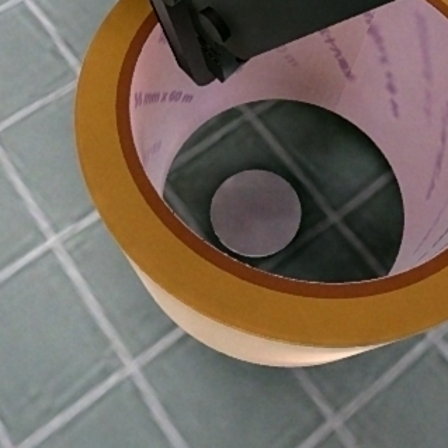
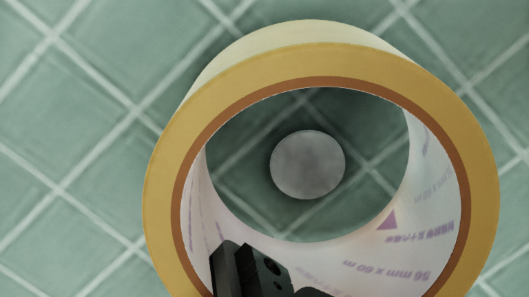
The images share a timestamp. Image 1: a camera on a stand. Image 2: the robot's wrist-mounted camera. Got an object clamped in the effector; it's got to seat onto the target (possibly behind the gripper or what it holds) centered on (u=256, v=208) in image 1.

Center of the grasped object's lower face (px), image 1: [285, 203]
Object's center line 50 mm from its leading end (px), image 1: [316, 110]
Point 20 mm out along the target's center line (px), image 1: [255, 183]
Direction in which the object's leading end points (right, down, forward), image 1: [-0.09, 0.36, 0.93]
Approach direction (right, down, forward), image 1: [-0.01, 0.33, 0.94]
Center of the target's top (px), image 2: [308, 168]
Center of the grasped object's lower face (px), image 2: [306, 152]
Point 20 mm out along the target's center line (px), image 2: [314, 194]
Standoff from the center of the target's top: 4.8 mm
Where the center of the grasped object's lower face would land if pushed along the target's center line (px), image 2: [305, 147]
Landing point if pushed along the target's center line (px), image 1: [284, 208]

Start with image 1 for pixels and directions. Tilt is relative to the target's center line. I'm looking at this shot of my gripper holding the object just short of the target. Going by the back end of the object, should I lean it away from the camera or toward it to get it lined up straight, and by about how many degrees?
Toward the camera, 2°

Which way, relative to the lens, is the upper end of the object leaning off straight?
Away from the lens

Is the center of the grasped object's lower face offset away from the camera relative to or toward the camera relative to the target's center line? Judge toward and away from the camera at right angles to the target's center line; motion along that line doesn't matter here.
Away

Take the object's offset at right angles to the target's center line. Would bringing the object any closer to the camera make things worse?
No

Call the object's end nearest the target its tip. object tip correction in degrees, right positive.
4

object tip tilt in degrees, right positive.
-4
